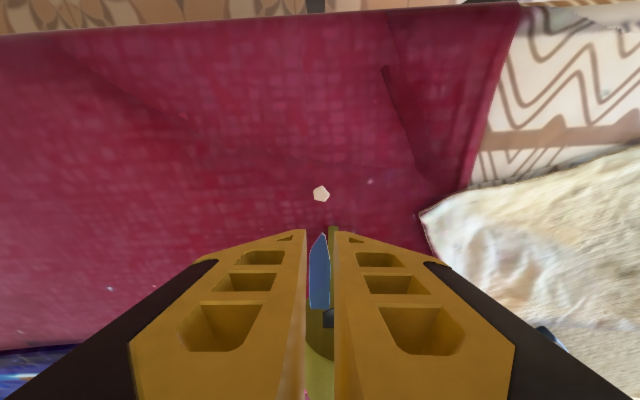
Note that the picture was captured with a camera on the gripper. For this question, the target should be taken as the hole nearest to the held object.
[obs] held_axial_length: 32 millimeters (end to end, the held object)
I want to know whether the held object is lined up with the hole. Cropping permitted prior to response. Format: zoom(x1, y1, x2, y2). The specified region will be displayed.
zoom(280, 230, 400, 350)
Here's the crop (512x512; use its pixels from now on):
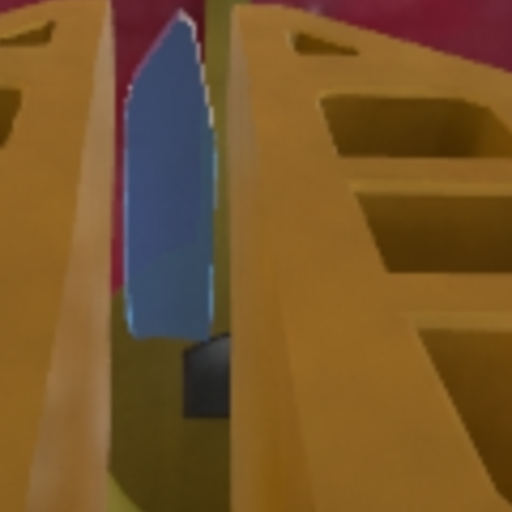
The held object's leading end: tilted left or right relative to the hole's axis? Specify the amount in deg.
1° right
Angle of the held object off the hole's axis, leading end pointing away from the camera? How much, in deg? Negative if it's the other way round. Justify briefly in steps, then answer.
If it were straight, the held object would be seen about 36° from end-on
It's seen about 53° from end-on
Its rear end leans 53 - 36 = 17° farther from the camera, so its leading end points closer to the camera
So: -17
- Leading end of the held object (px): [170, 331]
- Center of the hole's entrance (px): [255, 372]
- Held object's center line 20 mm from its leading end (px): [171, 136]
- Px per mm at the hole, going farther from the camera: 9.6
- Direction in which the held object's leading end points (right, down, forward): [-0.01, 0.98, 0.18]
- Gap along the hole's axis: 5.5 mm
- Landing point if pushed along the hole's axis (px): [170, 367]
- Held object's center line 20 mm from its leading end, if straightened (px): [170, 178]
